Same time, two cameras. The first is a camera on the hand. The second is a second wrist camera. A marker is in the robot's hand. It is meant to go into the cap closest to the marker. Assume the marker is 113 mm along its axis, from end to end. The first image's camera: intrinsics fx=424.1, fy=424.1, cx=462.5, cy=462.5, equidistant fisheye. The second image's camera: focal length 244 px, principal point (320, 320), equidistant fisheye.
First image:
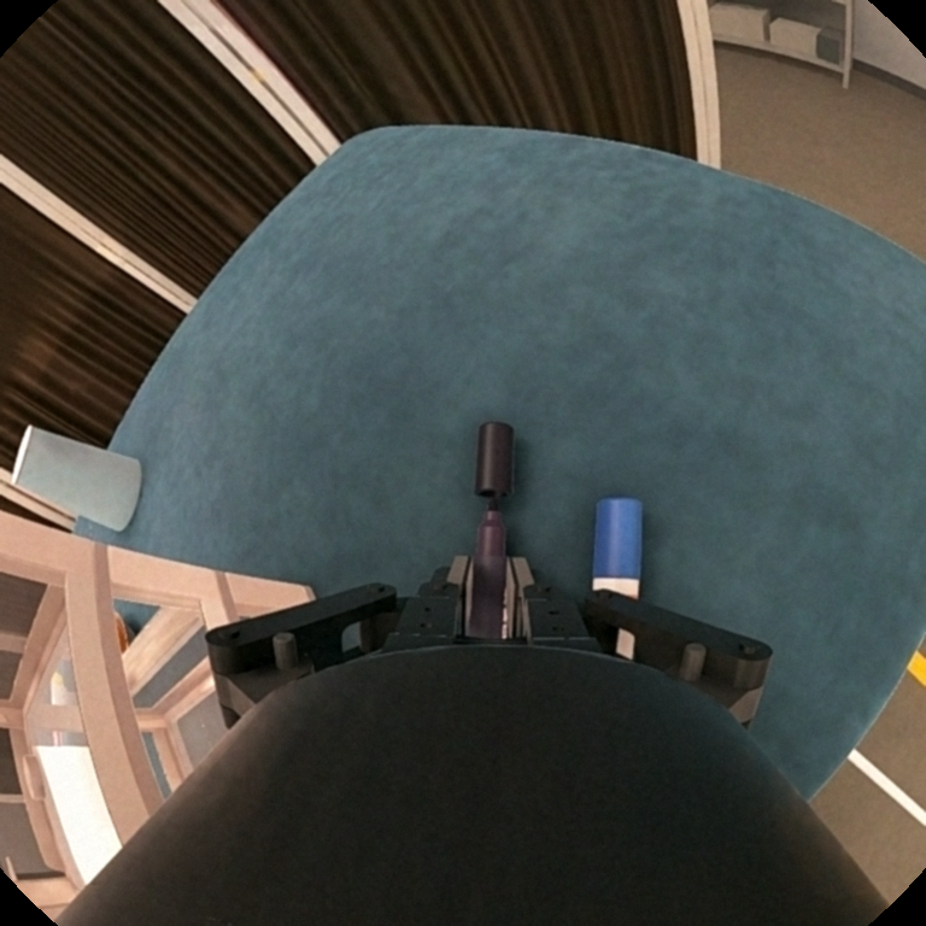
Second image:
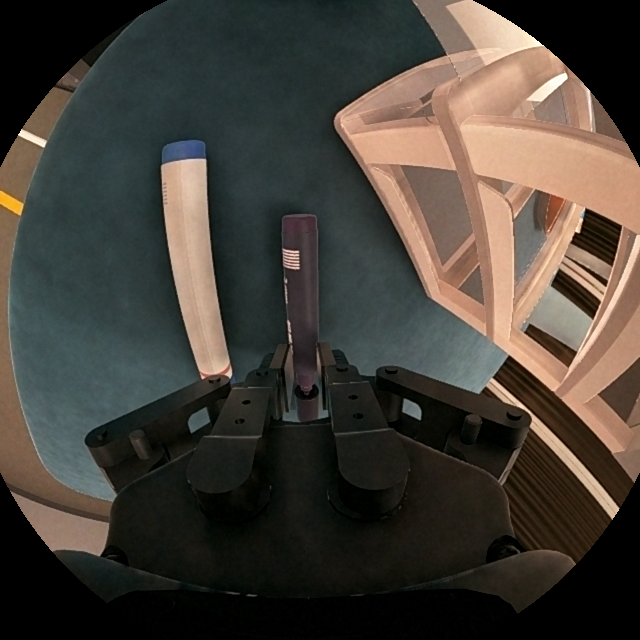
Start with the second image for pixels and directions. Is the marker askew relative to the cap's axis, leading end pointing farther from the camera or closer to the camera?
Closer
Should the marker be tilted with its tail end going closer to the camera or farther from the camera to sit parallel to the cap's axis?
Closer
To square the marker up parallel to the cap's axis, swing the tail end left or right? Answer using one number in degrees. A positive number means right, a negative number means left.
+0.2
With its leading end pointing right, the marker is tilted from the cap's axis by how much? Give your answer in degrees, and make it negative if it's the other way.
+0.2
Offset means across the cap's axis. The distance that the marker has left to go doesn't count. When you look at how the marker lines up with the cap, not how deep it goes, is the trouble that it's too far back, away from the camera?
No
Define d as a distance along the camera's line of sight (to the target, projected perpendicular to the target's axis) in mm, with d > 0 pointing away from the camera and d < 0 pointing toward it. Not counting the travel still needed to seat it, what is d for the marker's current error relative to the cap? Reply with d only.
-5.5
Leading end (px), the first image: (493, 497)
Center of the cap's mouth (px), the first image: (493, 494)
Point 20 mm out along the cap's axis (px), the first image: (491, 538)
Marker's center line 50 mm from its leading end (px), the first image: (487, 613)
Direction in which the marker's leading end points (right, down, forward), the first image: [0.06, -0.96, 0.27]
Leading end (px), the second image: (306, 394)
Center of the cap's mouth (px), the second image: (306, 390)
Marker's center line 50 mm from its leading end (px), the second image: (303, 333)
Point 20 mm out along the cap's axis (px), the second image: (305, 371)
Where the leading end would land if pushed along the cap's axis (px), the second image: (306, 396)
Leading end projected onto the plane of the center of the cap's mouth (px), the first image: (493, 491)
